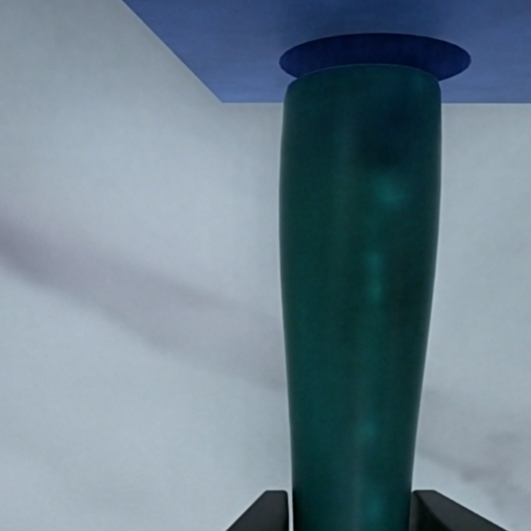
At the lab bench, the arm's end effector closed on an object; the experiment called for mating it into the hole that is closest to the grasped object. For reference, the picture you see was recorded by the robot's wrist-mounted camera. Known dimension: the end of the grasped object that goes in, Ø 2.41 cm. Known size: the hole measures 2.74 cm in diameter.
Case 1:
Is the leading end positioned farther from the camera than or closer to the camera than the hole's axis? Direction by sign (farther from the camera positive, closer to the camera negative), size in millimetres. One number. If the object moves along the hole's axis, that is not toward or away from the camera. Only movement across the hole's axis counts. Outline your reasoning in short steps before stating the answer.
Leading end at (361, 81), hole at (373, 65)
Gap along the axis ≈ 2.8 mm
Pushed straight in, it lands at (362, 60)
Its miss has a component of 5.1 px closer to the camera
Scale that way ≈ 2.05 px/mm
Offset = 5.1 / 2.05 = 2.5 mm
Final answer: -2.5

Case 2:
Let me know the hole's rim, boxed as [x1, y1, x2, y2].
[278, 33, 471, 89]

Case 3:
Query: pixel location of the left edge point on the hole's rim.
(279, 65)

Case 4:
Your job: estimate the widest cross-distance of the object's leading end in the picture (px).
155

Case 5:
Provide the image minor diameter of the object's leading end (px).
40

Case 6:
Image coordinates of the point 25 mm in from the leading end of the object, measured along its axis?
(357, 260)

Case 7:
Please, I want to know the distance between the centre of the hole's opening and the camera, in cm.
10.1 cm

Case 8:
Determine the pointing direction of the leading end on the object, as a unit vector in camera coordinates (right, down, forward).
[-0.02, -0.97, -0.25]

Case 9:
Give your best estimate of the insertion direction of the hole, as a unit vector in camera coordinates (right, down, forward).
[0.04, -0.97, -0.25]
